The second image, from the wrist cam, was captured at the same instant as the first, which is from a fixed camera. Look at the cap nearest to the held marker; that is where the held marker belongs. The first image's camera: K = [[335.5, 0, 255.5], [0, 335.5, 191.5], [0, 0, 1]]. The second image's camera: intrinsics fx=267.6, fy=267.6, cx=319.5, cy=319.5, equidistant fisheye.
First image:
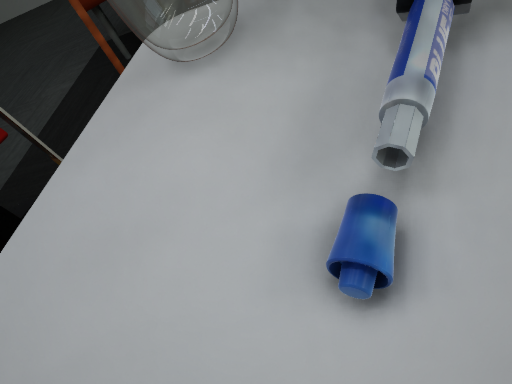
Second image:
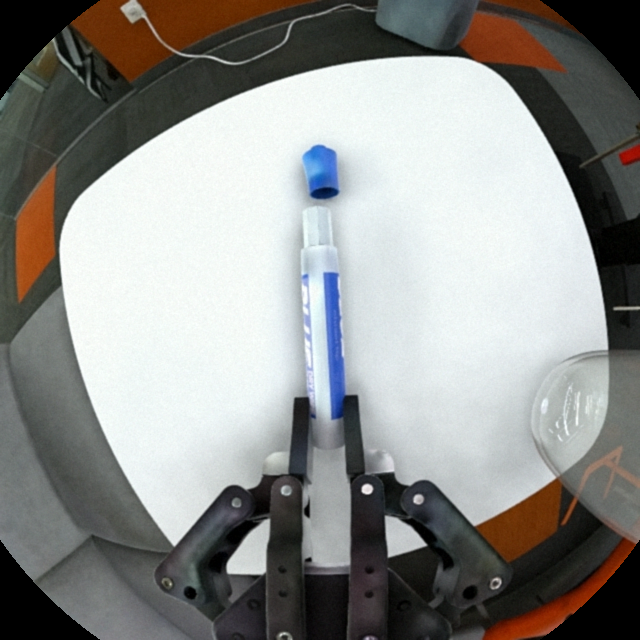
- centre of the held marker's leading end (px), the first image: (391, 157)
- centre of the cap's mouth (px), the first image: (371, 208)
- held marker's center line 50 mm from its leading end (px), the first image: (417, 62)
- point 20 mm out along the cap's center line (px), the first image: (381, 161)
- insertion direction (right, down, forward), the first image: [-0.34, 0.80, -0.50]
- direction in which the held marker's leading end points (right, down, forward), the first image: [-0.39, 0.79, -0.47]
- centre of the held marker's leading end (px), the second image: (316, 211)
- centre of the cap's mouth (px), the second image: (324, 193)
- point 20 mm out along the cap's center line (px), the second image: (329, 228)
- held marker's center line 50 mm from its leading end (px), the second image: (322, 318)
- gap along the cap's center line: 13.4 mm
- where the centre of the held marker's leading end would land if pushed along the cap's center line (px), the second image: (313, 186)
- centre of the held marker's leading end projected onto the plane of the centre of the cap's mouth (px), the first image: (385, 191)

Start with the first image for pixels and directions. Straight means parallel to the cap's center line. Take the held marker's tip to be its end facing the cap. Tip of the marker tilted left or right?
Left

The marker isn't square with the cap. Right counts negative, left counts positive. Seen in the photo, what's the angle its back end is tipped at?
-3°

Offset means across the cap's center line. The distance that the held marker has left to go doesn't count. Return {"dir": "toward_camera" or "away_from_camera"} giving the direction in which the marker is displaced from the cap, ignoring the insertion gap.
{"dir": "toward_camera"}

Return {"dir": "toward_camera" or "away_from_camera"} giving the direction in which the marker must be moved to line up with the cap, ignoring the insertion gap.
{"dir": "away_from_camera"}

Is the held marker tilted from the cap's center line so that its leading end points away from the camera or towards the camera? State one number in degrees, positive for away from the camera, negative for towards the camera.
0

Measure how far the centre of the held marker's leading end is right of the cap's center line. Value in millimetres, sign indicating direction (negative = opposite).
3.0
